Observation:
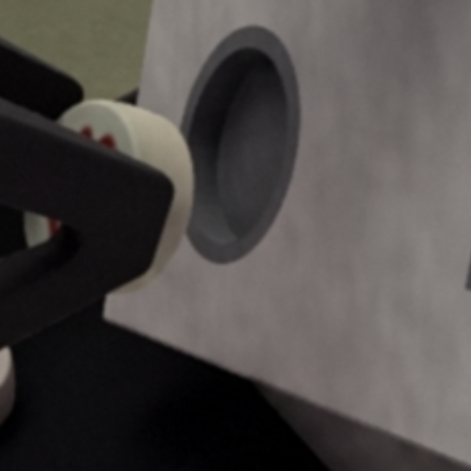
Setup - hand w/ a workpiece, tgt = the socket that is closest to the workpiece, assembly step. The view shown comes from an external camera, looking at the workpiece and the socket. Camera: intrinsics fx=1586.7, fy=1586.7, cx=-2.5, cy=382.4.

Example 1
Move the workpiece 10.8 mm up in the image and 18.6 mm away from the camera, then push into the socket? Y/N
No. Swing the workpiece's tail end 5 degrees down in the image and 11 degrees away from the camera, pivoting on its leading end. Then make that move, and slide it straight in.
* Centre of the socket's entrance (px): (233, 145)
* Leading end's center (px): (134, 205)
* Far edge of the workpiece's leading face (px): (81, 194)
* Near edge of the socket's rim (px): (285, 150)
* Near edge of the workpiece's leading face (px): (192, 216)
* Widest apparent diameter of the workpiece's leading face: 185 px
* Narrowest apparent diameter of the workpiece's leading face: 113 px
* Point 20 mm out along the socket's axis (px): (121, 129)
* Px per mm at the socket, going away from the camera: 3.2
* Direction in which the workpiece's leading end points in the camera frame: [0.82, 0.12, 0.57]
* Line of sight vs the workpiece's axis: 52 degrees
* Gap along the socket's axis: 25.3 mm
